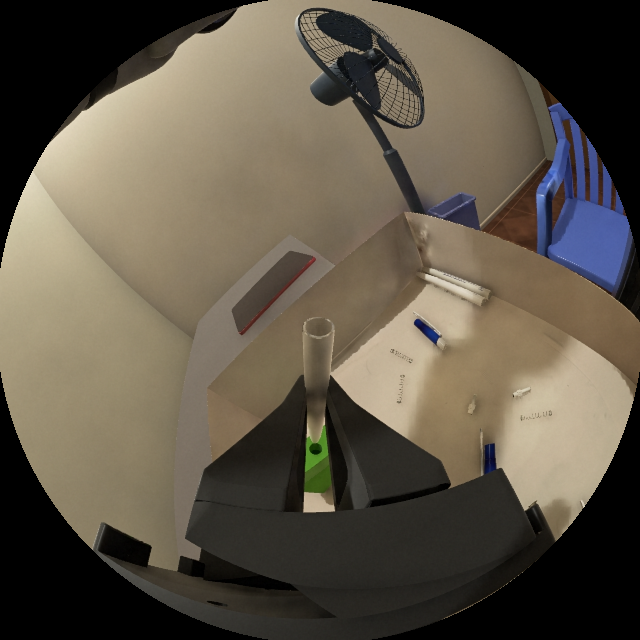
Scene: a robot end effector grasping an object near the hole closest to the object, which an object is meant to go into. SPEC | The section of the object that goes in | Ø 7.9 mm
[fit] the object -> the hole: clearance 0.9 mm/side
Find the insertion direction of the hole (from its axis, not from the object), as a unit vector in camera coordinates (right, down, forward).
[-0.01, 0.79, 0.61]
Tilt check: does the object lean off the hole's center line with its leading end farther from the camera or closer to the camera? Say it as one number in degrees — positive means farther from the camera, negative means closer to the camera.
3
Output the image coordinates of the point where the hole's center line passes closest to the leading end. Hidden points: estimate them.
(315, 442)
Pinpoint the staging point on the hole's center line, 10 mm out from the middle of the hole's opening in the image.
(315, 444)
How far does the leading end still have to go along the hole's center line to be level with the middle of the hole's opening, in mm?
13.0 mm
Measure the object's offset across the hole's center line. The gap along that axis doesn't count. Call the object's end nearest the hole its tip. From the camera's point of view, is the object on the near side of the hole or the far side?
The far side.
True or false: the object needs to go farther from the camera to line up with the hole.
False
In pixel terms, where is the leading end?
(314, 440)
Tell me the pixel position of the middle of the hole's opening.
(315, 448)
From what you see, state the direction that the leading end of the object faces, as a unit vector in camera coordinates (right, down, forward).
[-0.03, 0.76, 0.64]
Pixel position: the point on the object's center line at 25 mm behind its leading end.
(315, 427)
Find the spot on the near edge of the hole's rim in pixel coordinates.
(315, 454)
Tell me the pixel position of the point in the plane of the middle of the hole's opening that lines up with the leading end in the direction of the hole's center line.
(315, 446)
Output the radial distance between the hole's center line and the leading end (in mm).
1.9
